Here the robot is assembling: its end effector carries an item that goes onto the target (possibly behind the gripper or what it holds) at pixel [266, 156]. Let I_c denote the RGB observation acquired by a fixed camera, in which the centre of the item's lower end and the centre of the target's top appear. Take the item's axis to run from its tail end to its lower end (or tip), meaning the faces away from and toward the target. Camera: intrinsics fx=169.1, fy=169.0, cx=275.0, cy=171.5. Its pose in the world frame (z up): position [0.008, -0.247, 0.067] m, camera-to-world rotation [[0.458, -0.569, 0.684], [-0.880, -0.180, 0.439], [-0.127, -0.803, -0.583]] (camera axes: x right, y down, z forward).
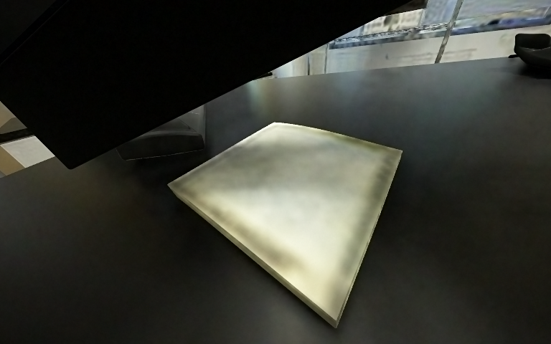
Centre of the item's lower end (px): x=251, y=78
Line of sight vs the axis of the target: 60°
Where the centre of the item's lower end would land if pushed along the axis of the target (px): x=265, y=156
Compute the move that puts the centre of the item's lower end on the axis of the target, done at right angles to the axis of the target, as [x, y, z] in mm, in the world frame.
[0.2, -0.4, 0.0]
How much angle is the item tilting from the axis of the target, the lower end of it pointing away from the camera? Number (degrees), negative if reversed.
-5
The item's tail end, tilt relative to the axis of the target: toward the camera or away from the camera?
Away
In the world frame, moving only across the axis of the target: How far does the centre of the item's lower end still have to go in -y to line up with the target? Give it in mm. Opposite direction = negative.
0.4
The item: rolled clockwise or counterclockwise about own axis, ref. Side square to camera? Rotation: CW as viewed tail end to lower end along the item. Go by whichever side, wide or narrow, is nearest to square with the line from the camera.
Clockwise
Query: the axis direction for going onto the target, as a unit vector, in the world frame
[0.00, 0.00, -1.00]
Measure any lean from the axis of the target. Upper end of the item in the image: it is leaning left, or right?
left
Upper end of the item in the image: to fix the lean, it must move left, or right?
right
